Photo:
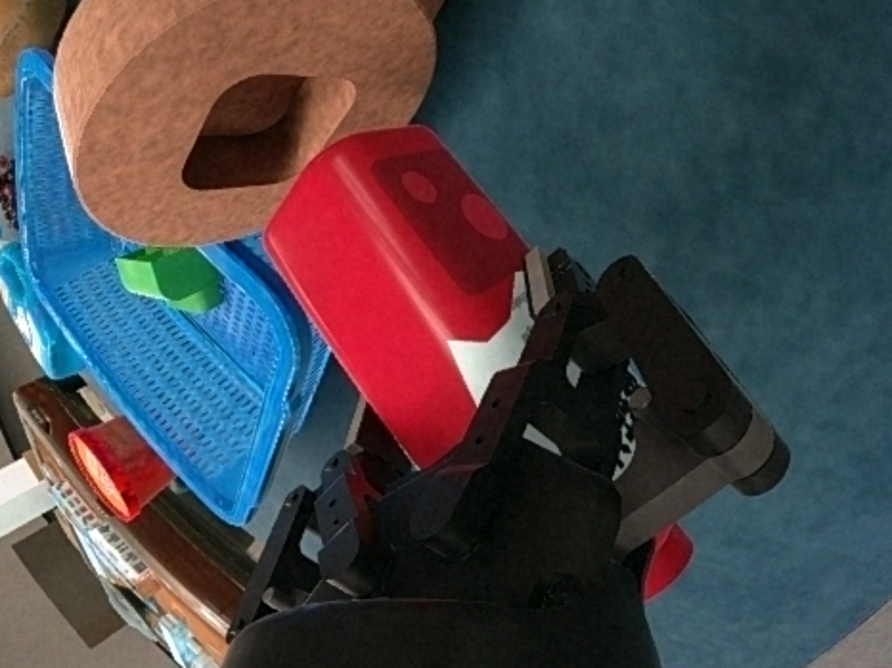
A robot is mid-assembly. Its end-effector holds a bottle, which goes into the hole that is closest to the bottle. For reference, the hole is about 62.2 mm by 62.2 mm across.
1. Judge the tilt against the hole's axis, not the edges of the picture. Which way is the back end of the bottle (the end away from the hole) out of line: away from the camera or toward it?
Away from the camera

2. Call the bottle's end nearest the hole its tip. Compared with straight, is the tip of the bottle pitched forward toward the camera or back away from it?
The tip is pitched forward toward the camera.

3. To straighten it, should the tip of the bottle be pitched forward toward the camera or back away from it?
The tip should be pitched back away from the camera.

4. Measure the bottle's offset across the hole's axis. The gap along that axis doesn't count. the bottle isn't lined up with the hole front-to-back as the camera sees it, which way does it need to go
forward, toward the camera

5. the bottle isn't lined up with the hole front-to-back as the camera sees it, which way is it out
back, away from the camera

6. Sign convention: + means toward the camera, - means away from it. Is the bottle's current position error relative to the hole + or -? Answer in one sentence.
The error is -.

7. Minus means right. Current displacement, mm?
-15.6 mm

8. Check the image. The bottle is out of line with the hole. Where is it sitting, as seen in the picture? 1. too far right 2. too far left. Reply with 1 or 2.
1

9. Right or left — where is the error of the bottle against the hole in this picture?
Right

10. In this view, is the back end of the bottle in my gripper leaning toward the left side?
No

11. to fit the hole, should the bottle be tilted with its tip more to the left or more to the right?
right
